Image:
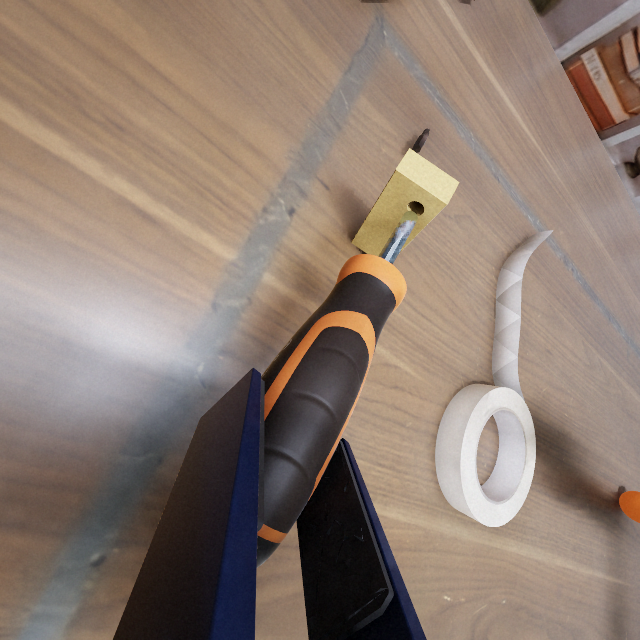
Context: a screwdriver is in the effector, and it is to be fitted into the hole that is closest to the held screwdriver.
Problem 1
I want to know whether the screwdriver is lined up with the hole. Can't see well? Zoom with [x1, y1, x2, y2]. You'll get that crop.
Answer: [370, 170, 470, 270]
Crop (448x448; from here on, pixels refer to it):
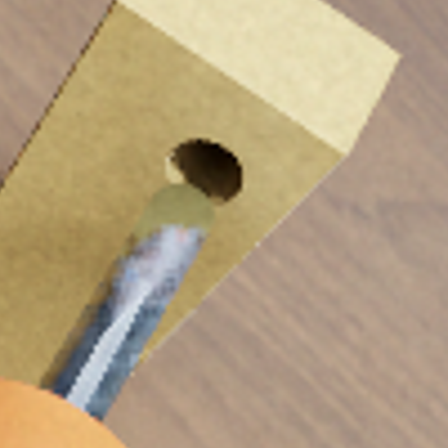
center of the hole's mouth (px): (204,173)
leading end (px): (181,212)
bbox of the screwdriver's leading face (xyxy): [149, 182, 215, 241]
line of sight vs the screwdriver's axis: 39 deg
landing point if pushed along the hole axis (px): (198,184)

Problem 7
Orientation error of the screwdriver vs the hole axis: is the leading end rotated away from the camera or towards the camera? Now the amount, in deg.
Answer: 7 deg away

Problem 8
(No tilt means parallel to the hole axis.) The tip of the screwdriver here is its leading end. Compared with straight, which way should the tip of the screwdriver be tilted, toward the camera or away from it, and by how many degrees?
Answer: Toward the camera, 7°
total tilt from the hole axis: 7 deg
